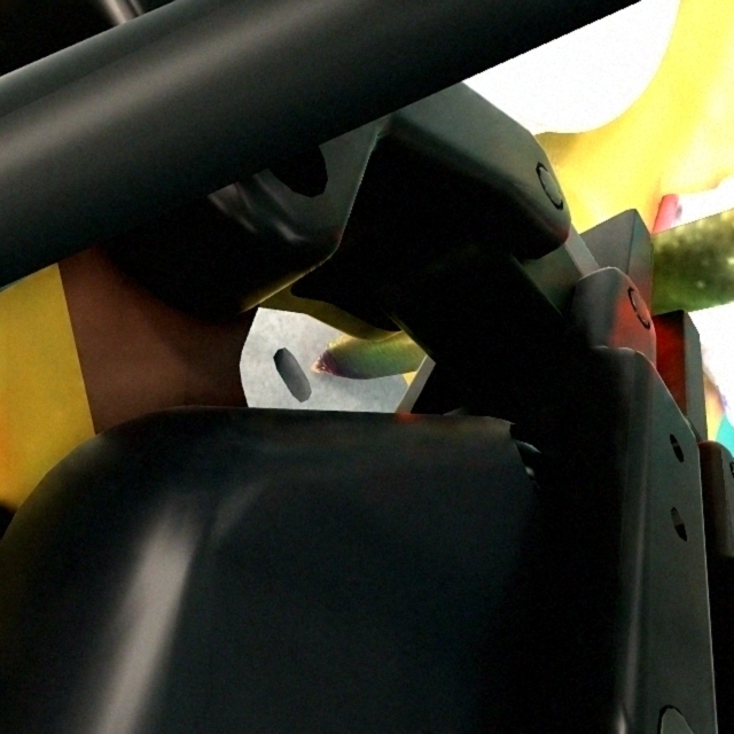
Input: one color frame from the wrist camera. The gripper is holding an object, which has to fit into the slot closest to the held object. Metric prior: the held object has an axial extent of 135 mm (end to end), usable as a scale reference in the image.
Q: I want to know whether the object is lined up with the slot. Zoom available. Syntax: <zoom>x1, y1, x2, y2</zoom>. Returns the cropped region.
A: <zoom>230, 270, 450, 490</zoom>
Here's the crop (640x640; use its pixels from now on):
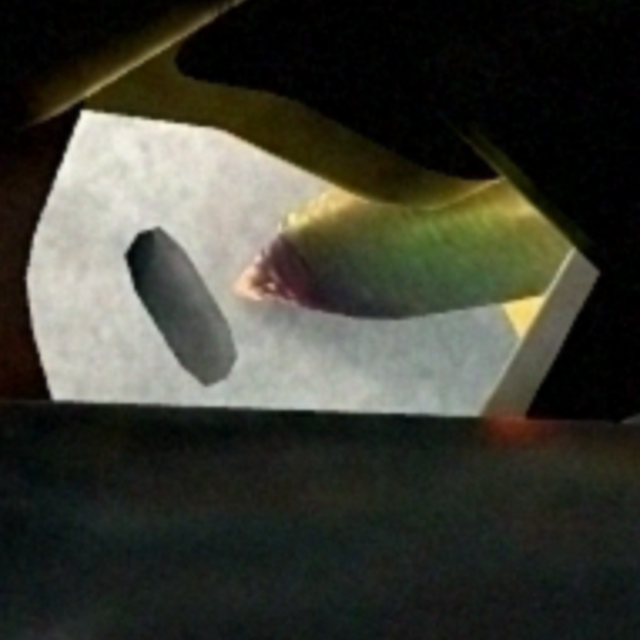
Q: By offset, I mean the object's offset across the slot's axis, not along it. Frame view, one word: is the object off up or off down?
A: up
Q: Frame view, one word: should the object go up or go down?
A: down
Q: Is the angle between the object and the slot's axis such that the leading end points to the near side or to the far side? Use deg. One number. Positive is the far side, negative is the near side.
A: 4
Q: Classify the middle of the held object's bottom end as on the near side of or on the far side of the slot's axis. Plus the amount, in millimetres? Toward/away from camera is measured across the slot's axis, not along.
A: Far side, 3 mm
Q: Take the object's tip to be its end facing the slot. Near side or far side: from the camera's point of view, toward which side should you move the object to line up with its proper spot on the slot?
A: Near side
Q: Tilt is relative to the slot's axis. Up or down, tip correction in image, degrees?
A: Up 8°
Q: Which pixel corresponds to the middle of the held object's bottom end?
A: [234, 291]
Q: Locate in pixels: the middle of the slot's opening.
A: [182, 307]
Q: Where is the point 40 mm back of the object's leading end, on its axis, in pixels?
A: [483, 227]
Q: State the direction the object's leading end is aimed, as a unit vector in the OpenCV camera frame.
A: [-0.58, 0.14, 0.80]
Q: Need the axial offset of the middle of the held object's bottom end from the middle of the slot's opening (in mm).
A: 4 mm
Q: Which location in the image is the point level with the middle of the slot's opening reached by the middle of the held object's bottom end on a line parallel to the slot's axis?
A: [208, 290]
